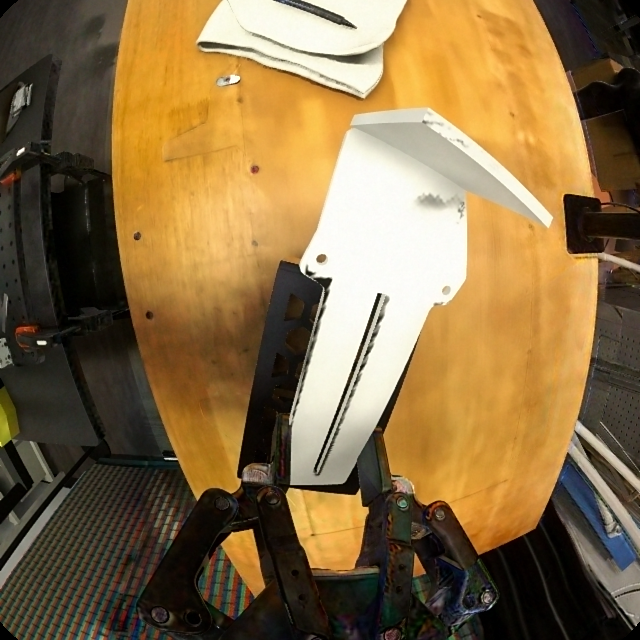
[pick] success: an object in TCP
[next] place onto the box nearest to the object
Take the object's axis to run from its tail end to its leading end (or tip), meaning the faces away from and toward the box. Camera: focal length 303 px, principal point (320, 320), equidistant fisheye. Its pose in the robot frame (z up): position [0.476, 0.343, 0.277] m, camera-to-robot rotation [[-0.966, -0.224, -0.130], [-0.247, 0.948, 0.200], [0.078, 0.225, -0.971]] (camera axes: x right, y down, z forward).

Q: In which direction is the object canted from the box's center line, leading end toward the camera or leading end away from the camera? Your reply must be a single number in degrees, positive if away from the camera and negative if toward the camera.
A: -14
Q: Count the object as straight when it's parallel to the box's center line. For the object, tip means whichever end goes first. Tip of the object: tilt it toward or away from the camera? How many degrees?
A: Away, 14°
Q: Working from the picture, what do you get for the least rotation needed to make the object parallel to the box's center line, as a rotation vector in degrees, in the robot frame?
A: [12, 7, 0]
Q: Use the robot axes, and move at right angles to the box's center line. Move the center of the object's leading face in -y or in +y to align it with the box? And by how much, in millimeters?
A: +y, 35 mm
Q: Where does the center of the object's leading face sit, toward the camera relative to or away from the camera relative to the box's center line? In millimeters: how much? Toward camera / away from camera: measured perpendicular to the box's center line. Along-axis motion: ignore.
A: toward, 31 mm
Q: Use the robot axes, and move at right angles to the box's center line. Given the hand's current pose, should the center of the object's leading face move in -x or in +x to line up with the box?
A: -x
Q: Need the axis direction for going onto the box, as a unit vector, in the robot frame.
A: [0.00, 0.00, -1.00]
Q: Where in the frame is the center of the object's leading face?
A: (347, 362)
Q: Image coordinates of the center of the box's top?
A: (324, 403)
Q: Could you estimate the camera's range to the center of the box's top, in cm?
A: 16.3 cm
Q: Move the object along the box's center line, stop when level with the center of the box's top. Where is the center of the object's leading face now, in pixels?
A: (338, 342)
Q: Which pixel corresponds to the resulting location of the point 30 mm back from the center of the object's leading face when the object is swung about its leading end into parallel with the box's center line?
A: (363, 395)
